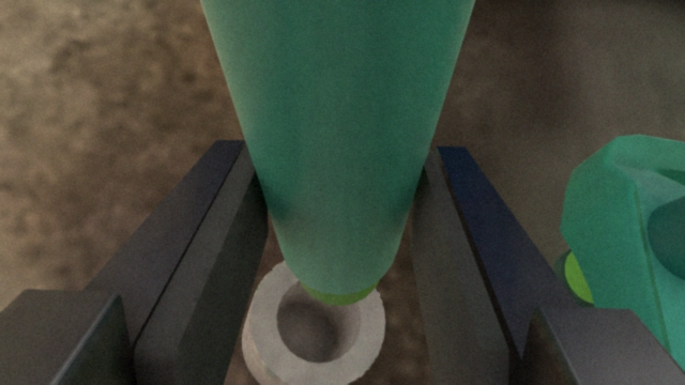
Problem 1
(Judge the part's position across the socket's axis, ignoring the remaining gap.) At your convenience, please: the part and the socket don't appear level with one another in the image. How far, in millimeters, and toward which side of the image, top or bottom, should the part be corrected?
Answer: Toward the bottom, 6.6 mm
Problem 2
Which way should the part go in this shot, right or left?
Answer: It should go right.
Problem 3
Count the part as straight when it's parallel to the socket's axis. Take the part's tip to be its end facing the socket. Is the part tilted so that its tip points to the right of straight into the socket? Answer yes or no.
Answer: yes
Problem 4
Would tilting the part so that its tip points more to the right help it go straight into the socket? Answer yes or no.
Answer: no
